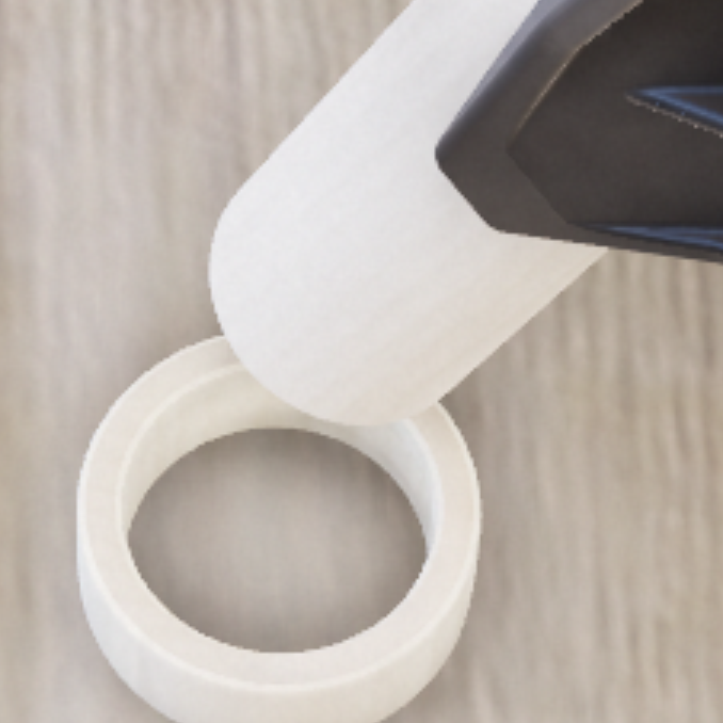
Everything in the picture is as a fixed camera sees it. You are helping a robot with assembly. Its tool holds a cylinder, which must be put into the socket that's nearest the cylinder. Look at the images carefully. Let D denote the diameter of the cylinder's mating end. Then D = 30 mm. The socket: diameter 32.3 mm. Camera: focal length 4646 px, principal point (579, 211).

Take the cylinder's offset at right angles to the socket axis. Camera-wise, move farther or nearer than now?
Nearer
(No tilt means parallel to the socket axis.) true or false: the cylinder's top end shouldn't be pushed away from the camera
false
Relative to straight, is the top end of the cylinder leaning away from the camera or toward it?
It leans 5 degrees toward the camera.
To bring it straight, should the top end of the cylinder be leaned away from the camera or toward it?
Lean it 5 degrees away from the camera.
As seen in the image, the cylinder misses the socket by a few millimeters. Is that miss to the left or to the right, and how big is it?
To the right, 5.4 mm
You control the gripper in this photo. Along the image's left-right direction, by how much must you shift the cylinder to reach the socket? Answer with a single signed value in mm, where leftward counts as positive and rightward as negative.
+5.4 mm
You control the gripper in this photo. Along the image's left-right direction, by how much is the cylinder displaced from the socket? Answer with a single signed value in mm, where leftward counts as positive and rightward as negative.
-5.4 mm
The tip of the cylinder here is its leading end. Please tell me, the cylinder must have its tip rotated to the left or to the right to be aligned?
To the right.
